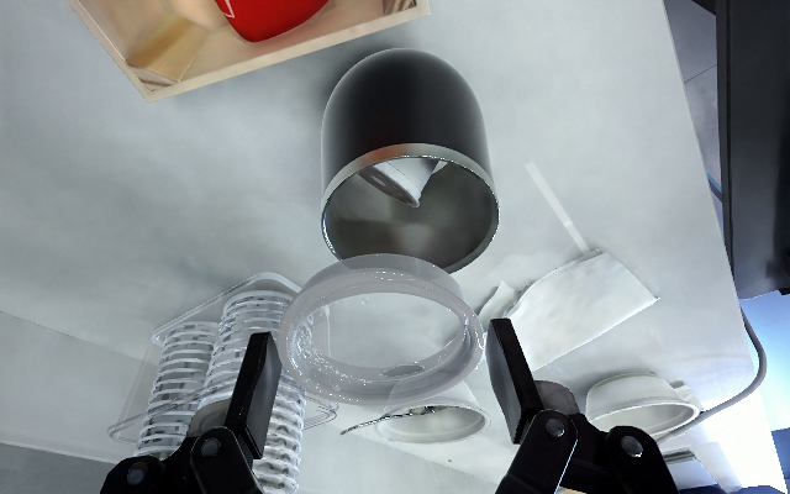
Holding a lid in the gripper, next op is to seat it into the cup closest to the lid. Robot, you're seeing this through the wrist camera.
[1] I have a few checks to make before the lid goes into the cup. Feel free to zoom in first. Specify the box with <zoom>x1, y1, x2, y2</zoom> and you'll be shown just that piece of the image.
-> <zoom>230, 70, 590, 430</zoom>
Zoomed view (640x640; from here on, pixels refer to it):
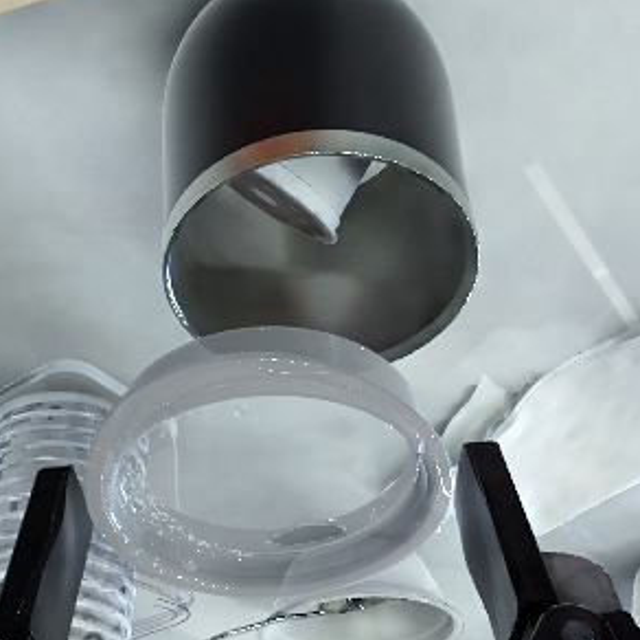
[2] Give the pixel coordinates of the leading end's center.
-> (271, 442)
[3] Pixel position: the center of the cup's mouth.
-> (320, 282)
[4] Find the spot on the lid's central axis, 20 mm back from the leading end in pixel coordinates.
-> (273, 515)
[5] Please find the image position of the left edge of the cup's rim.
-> (169, 290)
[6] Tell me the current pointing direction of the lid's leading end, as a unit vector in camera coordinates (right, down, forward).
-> [-0.04, -0.64, 0.77]
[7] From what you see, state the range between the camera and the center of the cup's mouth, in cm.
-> 18.0 cm
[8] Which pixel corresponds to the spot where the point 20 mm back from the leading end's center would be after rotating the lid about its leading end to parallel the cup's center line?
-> (273, 522)
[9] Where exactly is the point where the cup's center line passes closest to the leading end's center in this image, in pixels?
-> (330, 399)
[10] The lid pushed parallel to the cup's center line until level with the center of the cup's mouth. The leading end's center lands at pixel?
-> (269, 327)
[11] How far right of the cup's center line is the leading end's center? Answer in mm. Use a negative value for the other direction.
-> -13.7
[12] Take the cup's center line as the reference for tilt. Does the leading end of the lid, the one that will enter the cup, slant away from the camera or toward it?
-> away
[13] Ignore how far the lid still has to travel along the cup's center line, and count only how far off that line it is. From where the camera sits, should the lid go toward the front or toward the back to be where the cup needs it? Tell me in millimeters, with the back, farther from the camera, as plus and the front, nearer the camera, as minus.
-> -16.1 mm
